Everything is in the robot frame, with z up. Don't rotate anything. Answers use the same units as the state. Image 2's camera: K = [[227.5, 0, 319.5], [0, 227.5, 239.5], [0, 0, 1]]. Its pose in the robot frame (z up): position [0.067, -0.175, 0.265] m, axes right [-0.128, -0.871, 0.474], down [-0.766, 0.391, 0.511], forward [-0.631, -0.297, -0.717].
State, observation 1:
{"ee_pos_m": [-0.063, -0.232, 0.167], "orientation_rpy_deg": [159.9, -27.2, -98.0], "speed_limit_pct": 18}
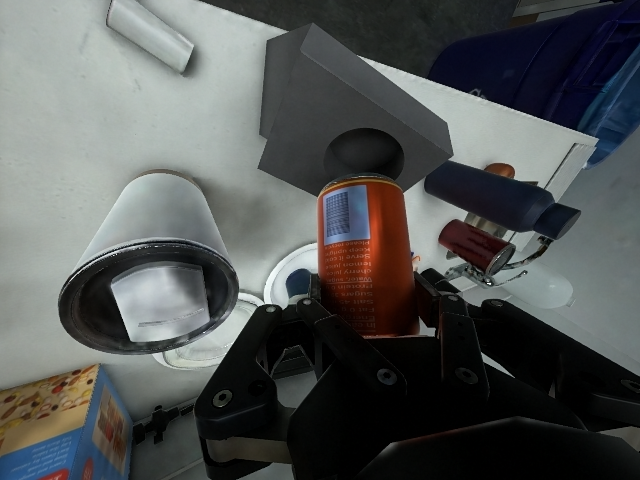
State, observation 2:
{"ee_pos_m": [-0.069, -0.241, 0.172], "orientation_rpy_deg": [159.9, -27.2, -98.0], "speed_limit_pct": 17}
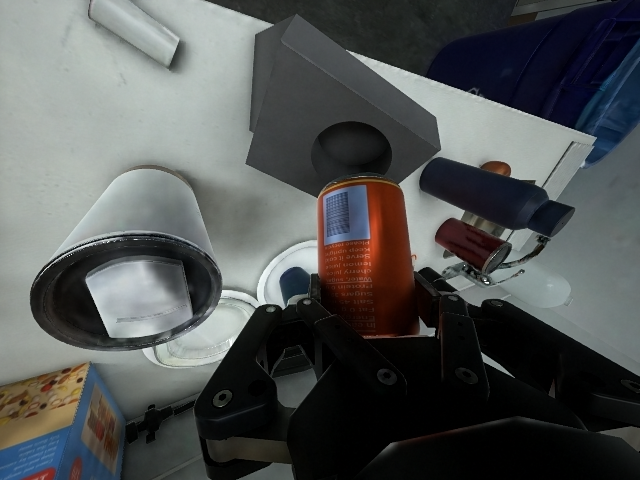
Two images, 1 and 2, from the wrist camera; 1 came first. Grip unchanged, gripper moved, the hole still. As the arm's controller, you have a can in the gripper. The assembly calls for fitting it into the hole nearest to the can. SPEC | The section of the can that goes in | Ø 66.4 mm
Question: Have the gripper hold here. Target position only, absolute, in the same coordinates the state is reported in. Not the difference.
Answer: [-0.069, -0.241, 0.172]
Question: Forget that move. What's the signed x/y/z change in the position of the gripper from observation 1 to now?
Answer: [-0.006, -0.009, 0.005]
